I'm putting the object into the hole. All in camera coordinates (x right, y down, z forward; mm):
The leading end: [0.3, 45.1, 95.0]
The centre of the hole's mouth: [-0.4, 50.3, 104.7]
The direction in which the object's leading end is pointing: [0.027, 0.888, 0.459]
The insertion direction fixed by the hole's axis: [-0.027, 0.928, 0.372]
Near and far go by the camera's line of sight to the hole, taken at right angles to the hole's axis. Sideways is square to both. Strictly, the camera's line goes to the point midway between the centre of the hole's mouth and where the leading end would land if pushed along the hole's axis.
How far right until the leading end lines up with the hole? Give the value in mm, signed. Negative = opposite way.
-0.7

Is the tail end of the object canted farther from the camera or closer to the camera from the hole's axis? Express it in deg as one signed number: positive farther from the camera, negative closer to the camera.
-6

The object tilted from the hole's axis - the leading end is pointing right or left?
right

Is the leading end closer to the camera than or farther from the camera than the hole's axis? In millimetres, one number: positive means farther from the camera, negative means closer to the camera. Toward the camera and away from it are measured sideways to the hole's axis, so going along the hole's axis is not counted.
-7.0
